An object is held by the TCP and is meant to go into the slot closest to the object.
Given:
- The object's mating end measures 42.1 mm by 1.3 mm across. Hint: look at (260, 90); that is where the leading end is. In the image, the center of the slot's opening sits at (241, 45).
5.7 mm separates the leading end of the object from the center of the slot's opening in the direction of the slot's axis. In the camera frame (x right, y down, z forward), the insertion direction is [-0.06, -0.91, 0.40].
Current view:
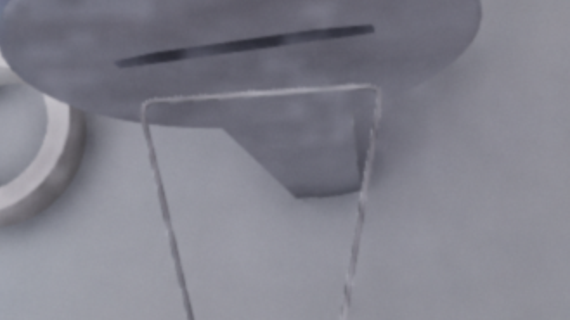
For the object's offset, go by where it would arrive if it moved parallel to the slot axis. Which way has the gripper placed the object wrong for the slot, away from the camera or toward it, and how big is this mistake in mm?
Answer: Away from the camera, 6 mm.
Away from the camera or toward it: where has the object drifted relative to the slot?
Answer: Away from it
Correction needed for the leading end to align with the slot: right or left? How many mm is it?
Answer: left, 3 mm
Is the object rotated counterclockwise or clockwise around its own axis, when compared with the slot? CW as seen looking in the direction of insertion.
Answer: clockwise
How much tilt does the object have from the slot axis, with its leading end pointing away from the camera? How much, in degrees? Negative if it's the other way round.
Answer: 0.6
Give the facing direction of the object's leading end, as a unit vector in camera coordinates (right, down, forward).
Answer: [-0.05, -0.91, 0.41]
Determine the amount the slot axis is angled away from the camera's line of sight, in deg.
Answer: 65.6 degrees
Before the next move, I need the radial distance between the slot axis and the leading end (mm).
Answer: 7 mm
